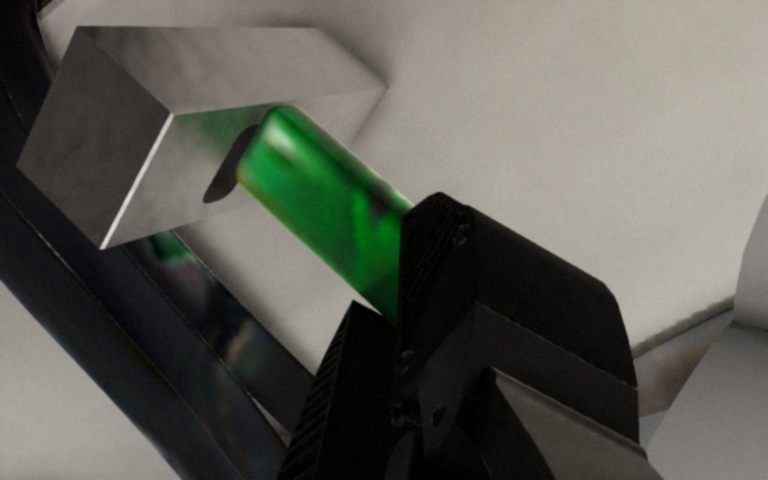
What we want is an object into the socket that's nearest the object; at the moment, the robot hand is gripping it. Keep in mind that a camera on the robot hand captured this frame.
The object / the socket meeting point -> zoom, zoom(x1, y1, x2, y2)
zoom(150, 10, 450, 310)
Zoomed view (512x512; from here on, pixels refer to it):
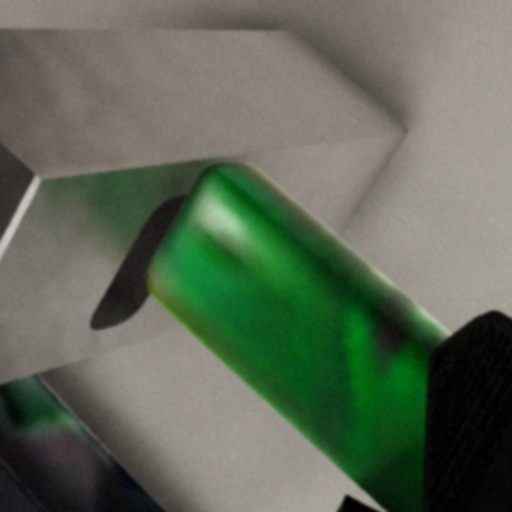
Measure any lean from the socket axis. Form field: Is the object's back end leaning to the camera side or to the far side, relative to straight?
The back end leans 2° to the camera side.
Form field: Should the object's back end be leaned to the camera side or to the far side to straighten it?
The back end should be leaned 2° to the far side.
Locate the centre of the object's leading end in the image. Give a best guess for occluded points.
[186, 217]
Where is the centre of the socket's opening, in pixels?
[146, 262]
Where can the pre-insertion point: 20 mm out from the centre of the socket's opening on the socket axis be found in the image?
[248, 356]
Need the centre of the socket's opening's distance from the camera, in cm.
20.5 cm
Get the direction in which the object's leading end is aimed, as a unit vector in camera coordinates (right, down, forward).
[-0.72, -0.65, 0.25]
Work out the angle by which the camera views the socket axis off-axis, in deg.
67°
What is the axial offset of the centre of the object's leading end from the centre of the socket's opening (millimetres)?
0.4 mm
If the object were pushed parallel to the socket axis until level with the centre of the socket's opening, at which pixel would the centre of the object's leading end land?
[184, 215]
